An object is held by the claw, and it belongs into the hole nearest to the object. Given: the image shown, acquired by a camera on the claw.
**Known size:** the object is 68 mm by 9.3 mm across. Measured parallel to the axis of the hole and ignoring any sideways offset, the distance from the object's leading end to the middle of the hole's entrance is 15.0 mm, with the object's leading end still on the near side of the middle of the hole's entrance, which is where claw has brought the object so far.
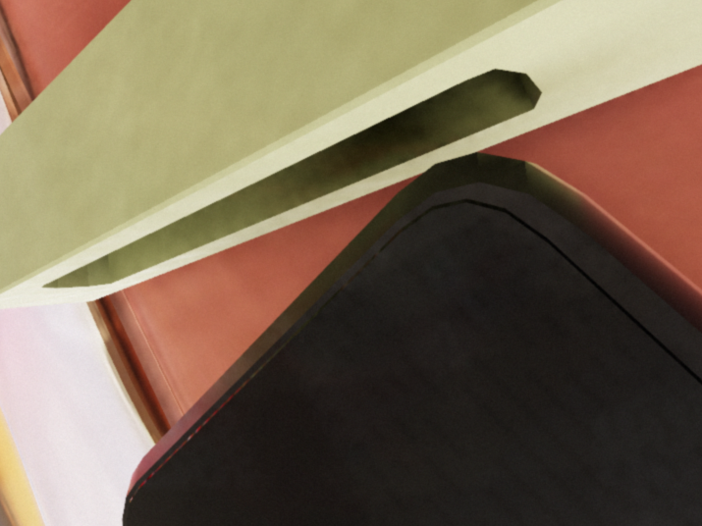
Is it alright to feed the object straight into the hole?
No. Tilt the object's rear end 20 degrees to the left and 15 degrees away from the viewer, pivoting on its leading end. Twist it 2 degrees clockwise, as seen from its rear end. Move the object 1.6 mm to the left. Then push it straight in.
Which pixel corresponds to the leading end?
[254, 349]
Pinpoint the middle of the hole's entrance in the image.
[217, 223]
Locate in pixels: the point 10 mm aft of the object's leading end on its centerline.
[305, 436]
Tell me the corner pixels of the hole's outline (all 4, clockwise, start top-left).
[34, 289], [513, 57], [550, 102], [106, 285]
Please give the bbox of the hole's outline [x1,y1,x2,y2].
[34, 57, 550, 289]
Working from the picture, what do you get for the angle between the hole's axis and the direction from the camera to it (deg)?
76
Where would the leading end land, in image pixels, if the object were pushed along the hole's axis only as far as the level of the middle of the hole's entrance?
[230, 221]
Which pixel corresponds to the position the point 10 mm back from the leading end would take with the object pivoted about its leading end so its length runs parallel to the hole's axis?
[273, 449]
